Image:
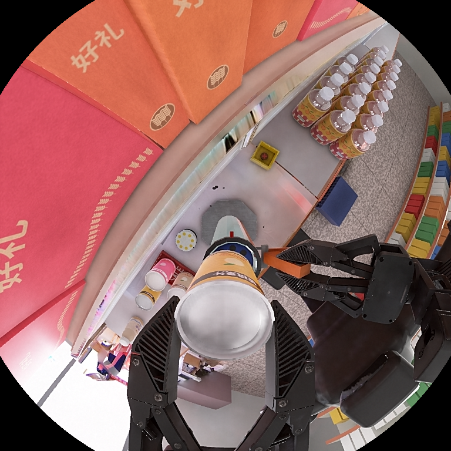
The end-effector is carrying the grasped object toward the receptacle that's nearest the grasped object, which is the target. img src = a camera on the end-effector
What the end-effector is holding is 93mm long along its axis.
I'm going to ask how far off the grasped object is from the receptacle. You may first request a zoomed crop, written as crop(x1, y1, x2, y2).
crop(120, 180, 320, 380)
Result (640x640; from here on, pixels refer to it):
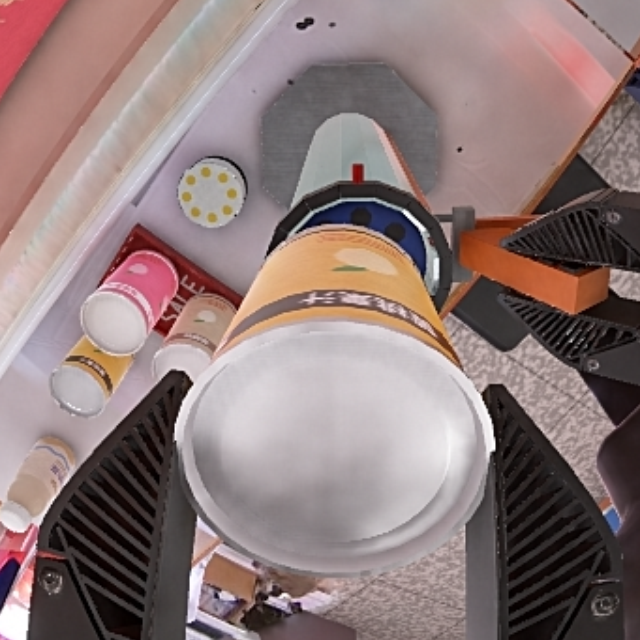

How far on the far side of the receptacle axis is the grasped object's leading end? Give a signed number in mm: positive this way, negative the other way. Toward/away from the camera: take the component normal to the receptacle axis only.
-4

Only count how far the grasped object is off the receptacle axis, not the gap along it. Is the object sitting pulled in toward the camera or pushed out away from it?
Pulled in toward the camera, 4 mm.

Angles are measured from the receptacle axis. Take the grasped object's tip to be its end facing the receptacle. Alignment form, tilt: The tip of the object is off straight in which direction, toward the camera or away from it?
The tip is off straight by 7° away from the camera.

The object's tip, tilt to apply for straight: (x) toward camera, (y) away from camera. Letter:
x

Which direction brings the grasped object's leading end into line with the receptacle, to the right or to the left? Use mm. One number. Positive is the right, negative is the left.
8

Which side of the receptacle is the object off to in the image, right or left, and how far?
Left, 8 mm

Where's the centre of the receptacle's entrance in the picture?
(359, 275)

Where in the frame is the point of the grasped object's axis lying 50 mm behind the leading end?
(336, 374)

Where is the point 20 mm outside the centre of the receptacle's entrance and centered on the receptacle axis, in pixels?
(360, 295)

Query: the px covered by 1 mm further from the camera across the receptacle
2.2

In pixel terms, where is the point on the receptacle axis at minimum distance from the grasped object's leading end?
(362, 322)

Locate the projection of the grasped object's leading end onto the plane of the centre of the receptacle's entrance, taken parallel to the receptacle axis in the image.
(339, 266)

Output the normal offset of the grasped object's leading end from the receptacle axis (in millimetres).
9 mm
